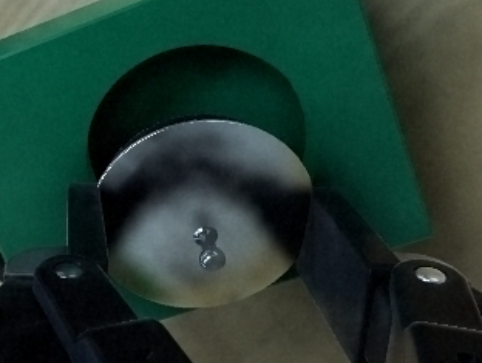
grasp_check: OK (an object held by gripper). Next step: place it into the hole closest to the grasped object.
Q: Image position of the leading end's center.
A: (195, 201)

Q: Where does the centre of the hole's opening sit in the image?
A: (200, 157)

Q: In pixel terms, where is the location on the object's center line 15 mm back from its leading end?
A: (206, 239)

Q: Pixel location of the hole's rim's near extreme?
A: (171, 49)

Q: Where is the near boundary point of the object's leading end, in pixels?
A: (173, 117)

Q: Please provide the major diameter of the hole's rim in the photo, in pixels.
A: 232

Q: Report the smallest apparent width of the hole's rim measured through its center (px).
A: 214

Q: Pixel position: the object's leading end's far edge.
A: (215, 276)

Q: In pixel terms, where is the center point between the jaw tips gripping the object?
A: (196, 217)

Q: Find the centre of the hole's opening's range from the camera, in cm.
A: 18.1 cm

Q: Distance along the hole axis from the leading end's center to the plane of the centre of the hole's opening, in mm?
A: 5 mm

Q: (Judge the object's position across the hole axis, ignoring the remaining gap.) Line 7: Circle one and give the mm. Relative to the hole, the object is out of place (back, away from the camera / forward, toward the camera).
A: Back, away from the camera, 8 mm

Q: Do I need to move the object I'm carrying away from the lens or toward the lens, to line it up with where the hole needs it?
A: I need to move it toward the lens.

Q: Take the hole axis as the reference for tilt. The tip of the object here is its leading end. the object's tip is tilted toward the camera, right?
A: yes

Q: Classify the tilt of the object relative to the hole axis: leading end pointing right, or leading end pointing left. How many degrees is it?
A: 1.2° left
